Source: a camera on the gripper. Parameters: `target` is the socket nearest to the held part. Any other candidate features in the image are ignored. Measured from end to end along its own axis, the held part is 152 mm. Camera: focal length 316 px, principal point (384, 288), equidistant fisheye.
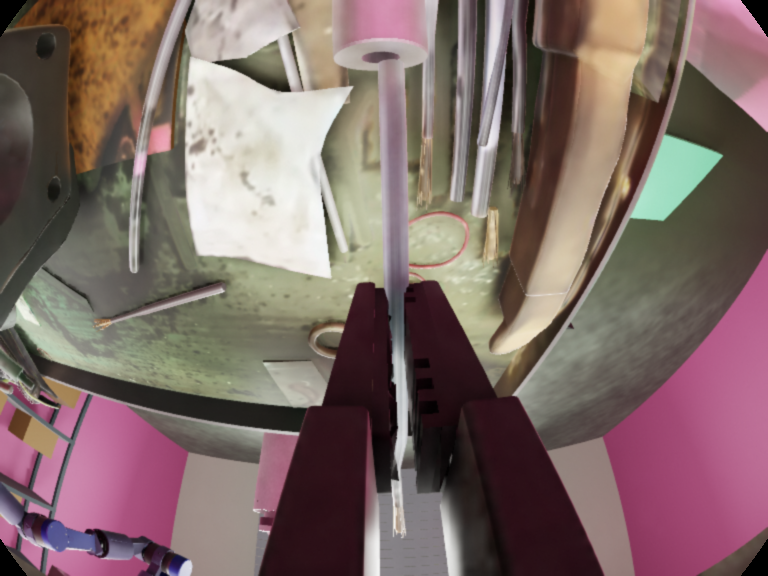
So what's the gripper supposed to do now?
Shift the held part 0.19 cm left and 0.17 cm to the far side. Then push it straight in.
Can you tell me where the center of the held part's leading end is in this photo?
(391, 63)
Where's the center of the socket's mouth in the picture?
(380, 57)
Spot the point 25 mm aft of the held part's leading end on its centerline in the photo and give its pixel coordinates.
(395, 191)
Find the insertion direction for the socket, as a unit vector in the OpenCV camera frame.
[-0.03, -0.93, -0.38]
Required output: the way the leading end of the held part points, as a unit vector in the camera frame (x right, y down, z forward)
[-0.03, -0.93, -0.36]
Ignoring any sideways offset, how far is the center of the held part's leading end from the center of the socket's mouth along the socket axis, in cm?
0.19 cm
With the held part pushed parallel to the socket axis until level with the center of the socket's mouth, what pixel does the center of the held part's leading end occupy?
(390, 54)
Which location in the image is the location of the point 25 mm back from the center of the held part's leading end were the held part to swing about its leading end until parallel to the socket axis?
(395, 191)
